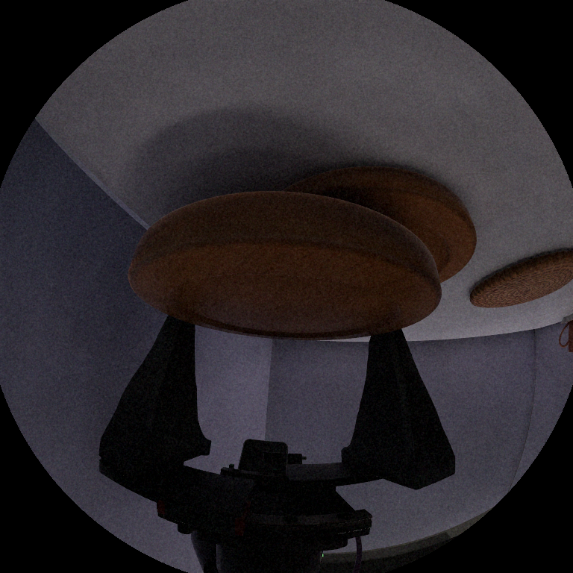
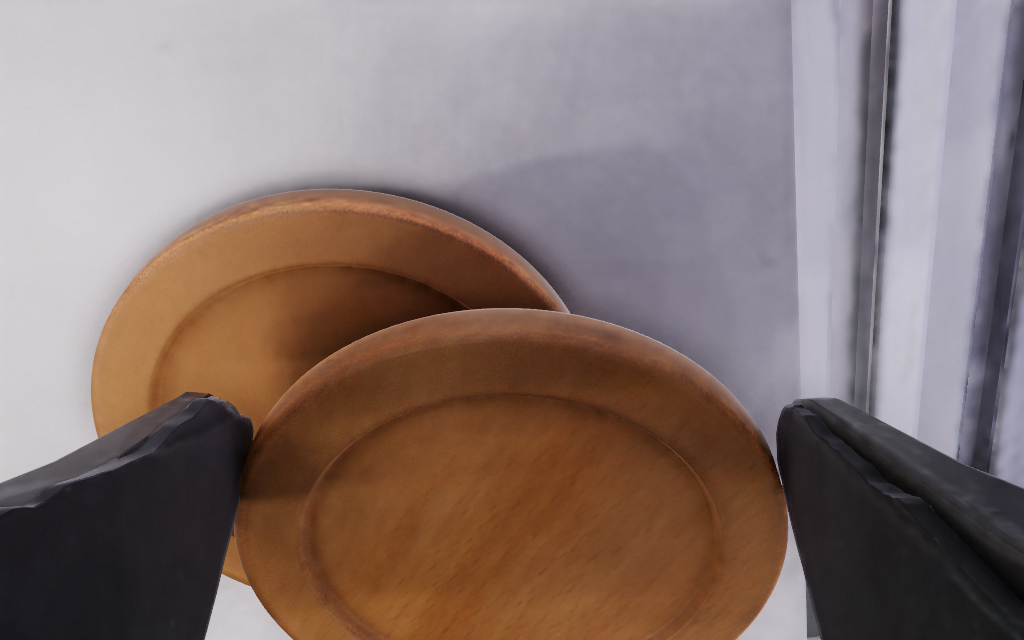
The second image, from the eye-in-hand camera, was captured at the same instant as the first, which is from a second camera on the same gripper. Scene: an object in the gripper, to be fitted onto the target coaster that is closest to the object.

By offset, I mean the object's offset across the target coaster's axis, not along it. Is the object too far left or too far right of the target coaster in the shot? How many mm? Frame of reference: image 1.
Left, 27 mm
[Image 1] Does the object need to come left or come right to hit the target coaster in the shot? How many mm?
Right, 27 mm
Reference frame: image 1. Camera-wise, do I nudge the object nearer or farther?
farther
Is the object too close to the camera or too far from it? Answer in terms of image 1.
Too close
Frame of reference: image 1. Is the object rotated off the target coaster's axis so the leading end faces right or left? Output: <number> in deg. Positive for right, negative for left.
-1.8
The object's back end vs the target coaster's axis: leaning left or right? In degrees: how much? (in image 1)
Right, 1.8 degrees
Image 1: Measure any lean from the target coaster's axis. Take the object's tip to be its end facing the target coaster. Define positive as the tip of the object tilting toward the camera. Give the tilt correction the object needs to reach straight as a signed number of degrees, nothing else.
3.0
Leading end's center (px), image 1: [284, 299]
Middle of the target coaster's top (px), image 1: [362, 270]
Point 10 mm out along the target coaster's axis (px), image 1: [363, 294]
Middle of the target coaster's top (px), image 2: [348, 435]
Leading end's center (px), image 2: [511, 523]
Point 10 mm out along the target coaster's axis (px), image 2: [340, 471]
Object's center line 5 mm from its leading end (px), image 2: [511, 546]
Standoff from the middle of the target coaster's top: 16 mm
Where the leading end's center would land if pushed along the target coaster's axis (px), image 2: [510, 463]
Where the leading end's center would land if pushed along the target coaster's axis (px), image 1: [288, 254]
